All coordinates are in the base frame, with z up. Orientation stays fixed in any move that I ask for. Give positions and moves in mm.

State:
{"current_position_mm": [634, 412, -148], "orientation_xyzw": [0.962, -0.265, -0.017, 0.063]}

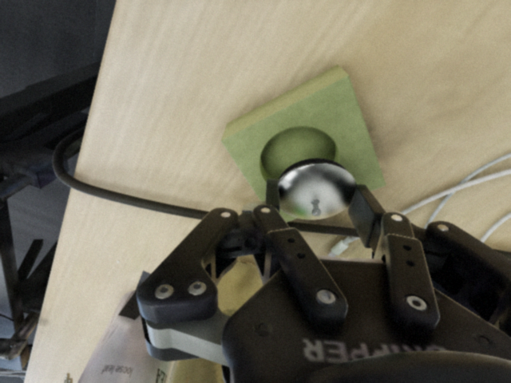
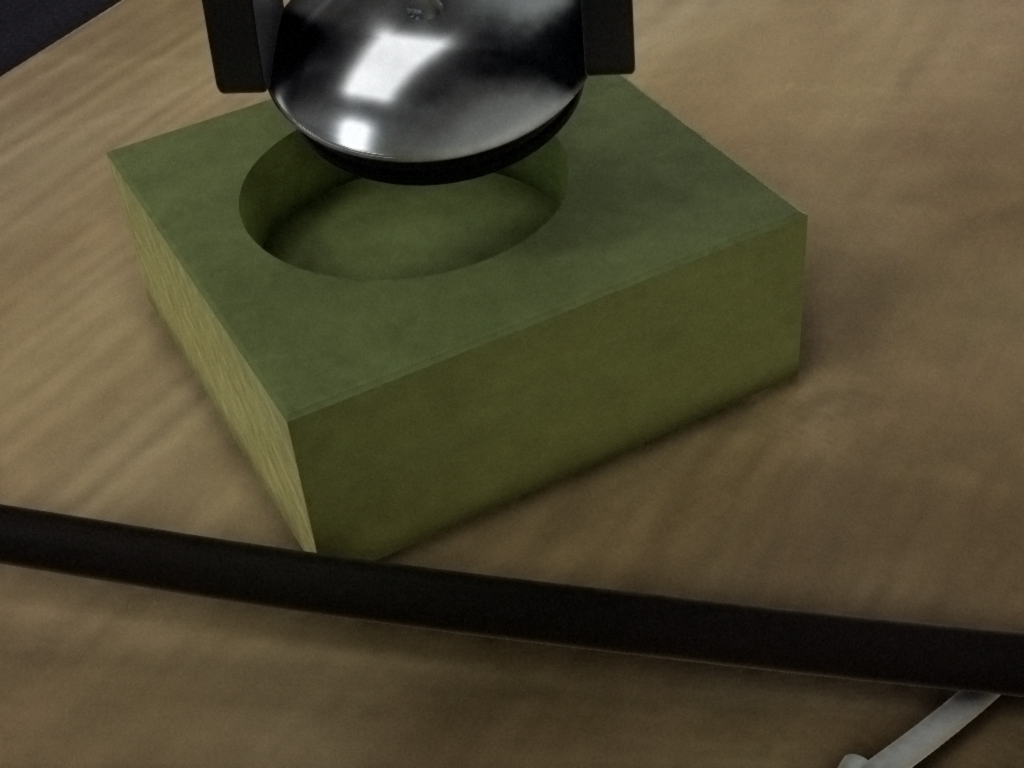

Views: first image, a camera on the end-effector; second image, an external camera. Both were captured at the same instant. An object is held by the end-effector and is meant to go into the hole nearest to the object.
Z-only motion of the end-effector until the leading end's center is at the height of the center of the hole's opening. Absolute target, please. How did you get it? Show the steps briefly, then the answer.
Now at [634, 412, -148]
Move by [0, 0, -20]
x: 634 + 0 = 634
y: 412 + 0 = 412
z: -148 - 20 = -168
=> [634, 412, -168]

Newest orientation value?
[0.962, -0.265, -0.017, 0.063]

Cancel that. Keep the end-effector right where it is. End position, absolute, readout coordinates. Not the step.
[634, 412, -148]
